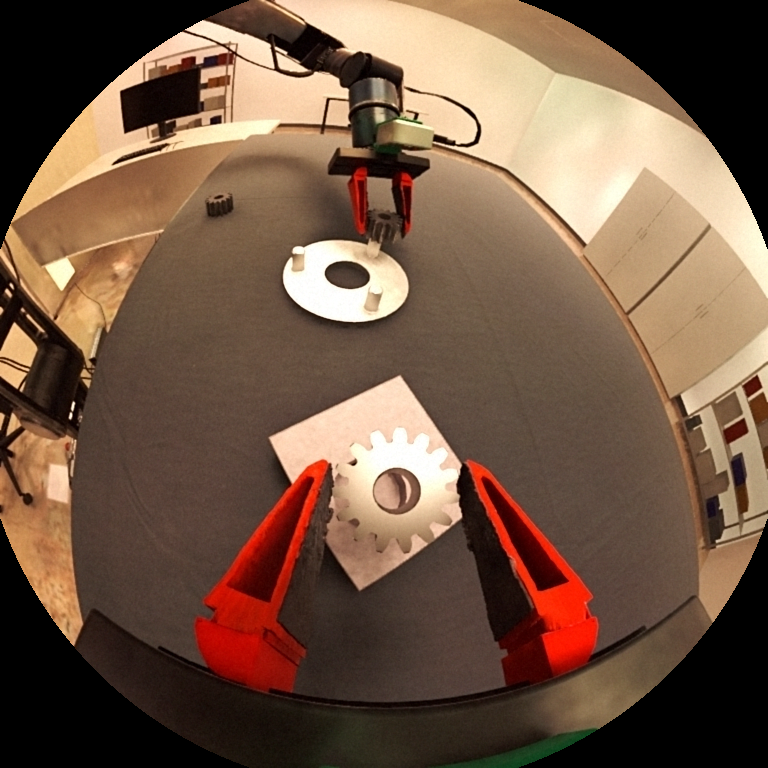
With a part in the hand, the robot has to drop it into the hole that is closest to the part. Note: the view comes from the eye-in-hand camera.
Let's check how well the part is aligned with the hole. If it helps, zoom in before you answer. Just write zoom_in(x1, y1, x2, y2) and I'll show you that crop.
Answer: zoom_in(280, 400, 470, 590)
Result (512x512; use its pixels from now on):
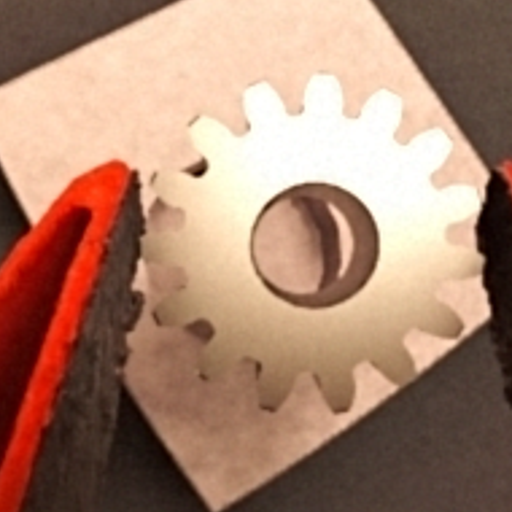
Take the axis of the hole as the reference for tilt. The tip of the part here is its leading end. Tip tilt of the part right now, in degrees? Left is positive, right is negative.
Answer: -11°
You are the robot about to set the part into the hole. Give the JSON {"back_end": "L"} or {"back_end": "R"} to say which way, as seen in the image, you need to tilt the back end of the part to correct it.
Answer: {"back_end": "R"}
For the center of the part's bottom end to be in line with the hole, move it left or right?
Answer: right
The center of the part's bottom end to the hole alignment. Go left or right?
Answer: right
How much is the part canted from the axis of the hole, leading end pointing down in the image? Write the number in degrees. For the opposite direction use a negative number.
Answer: -7
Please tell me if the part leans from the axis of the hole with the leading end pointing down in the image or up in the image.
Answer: up
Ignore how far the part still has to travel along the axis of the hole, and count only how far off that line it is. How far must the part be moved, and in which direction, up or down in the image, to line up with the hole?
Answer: 5.8 mm up
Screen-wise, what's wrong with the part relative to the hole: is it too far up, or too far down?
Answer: It's too far down on the screen.
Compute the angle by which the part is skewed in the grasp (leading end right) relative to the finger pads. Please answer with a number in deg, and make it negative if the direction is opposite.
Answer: -1
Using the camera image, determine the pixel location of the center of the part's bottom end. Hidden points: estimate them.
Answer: (302, 244)
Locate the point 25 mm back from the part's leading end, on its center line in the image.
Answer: (315, 244)
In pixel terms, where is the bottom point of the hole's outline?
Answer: (243, 349)
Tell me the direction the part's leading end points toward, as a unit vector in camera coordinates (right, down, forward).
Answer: [-0.03, 0.37, 0.93]
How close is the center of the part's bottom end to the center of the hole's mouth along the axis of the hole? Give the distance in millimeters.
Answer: Hard to tell from nearly end-on: probably 43 to 61 mm. A side view would help.
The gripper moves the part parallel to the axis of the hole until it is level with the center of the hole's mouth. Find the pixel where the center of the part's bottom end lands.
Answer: (238, 274)
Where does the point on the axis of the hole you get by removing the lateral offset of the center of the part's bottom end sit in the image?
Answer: (310, 208)
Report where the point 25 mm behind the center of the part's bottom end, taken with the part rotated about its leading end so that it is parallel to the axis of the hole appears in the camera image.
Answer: (355, 219)
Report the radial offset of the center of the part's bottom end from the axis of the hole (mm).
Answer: 5.9 mm
